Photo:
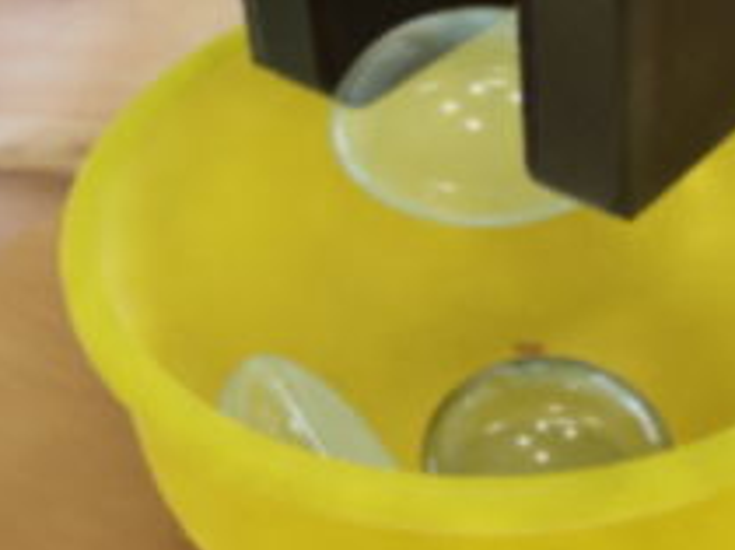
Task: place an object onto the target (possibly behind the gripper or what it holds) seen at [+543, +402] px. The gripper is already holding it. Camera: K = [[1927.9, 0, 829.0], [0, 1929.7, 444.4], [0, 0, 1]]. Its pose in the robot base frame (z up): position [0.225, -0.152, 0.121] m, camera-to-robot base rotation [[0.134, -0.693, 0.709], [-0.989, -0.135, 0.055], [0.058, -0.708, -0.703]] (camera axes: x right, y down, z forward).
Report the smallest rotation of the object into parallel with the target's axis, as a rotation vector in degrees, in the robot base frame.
[0, 0, 0]

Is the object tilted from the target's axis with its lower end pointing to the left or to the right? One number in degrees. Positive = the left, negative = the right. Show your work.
Lower end at [488, 151]
10 mm back along its center line: [478, 23]
If it were straight, that would be at [477, 23]
The difference has a component of 0.5 px to the right
At about 15.9 px/mm, that's 0.5 / 15.9 = 0.0 mm
Its rear end leans asin(0.0 / 10) = 0° that way
Final answer: 0

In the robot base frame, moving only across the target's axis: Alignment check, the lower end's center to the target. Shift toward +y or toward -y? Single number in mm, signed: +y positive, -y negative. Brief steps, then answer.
Move to the right ≈ 2.6 mm, along [0.29, -0.96, 0.00]
Move further from the camera ≈ 2.0 mm, along [0.96, 0.29, 0.00]
y: 2.6 × -0.96 + 2.0 × 0.29 = -1.9 mm
Final answer: -1.9

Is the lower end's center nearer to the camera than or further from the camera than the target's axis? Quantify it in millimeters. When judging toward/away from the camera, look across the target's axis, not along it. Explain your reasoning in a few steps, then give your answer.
Lower end at [488, 151], target at [543, 402]
Gap along the axis ≈ 25.6 mm
Pushed straight on, it lands at [510, 422]
Its miss has a component of 17.7 px nearer to the camera
Scale that way ≈ 8.97 px/mm
Offset = 17.7 / 8.97 = 2.0 mm
Final answer: 2.0 mm nearer

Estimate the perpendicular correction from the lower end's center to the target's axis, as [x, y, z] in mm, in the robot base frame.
[2.7, -2.0, 0.0]

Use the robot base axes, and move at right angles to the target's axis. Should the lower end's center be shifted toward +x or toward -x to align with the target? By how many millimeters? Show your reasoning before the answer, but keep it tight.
Move to the right ≈ 2.6 mm, along [0.29, -0.96, 0.00]
Move further from the camera ≈ 2.0 mm, along [0.96, 0.29, 0.00]
x: 2.6 × 0.29 + 2.0 × 0.96 = 2.7 mm
Final answer: 2.7 mm +x

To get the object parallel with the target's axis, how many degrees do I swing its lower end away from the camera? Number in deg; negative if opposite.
0
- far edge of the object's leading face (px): [483, 66]
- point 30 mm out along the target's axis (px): [523, 77]
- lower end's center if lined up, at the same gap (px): [526, 131]
